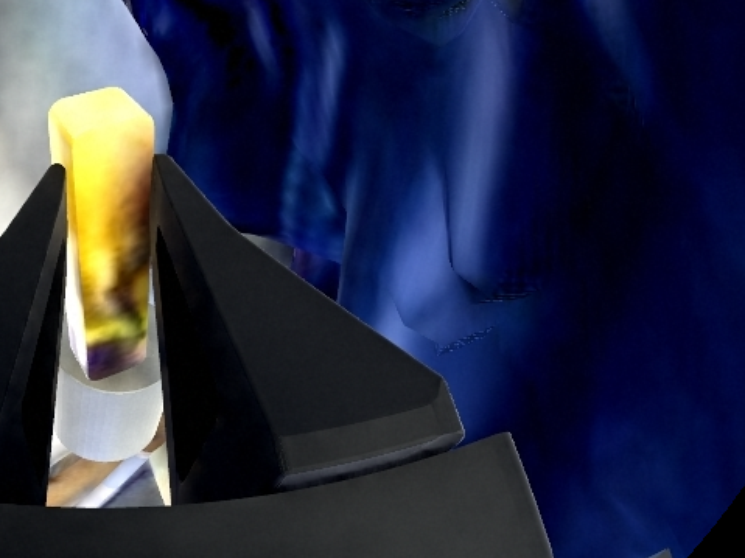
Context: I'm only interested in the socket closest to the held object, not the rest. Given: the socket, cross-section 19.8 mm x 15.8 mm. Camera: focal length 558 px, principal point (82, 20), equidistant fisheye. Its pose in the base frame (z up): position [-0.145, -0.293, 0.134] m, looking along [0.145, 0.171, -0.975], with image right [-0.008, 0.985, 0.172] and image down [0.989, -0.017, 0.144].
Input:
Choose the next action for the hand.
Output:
Tilt the held object's rear end 5° to the right, pivoting on its leading end. Twist it 13° clockwise, as seen from its rear end. Shift the held object 1.9 mm to the right and 10.4 mm away from the viewer. Then guide it straight in.
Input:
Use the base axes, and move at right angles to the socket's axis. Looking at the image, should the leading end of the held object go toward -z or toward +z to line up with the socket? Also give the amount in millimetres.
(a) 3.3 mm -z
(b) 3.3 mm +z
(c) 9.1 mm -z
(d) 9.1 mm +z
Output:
c
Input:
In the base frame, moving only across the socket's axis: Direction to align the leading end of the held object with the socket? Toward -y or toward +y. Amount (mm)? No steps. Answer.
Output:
+y, 5.1 mm
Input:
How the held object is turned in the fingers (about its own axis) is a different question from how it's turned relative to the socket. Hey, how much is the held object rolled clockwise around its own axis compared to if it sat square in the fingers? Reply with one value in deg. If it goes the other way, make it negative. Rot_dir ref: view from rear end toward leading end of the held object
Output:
-24
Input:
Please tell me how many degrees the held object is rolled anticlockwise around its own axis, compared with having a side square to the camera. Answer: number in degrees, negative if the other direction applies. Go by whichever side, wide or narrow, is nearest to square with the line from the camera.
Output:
+23
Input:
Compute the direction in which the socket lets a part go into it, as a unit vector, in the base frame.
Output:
[0.98, 0.00, -0.22]
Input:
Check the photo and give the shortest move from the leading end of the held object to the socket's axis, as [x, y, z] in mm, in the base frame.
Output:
[-2.1, 5.1, -9.1]
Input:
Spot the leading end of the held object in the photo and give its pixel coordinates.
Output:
(107, 357)
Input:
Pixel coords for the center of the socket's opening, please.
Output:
(117, 340)
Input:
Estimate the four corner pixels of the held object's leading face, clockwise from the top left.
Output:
(72, 349), (122, 331), (144, 364), (91, 384)
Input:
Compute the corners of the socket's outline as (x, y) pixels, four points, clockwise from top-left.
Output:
(80, 324), (142, 317), (154, 355), (89, 364)
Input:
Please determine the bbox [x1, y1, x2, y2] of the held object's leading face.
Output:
[72, 331, 144, 384]
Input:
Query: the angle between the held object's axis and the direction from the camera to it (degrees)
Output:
34°
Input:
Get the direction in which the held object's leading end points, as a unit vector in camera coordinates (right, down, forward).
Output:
[0.05, 0.93, 0.36]
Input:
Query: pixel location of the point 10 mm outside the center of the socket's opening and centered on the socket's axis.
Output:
(119, 321)
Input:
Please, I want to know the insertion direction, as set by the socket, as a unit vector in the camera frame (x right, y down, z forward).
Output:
[-0.04, 0.93, 0.36]
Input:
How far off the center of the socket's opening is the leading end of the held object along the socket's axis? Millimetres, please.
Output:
4.9 mm
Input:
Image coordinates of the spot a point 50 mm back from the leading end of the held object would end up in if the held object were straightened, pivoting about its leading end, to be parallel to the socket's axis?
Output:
(123, 236)
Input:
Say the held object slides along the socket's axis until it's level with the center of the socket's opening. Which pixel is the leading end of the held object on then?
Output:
(106, 366)
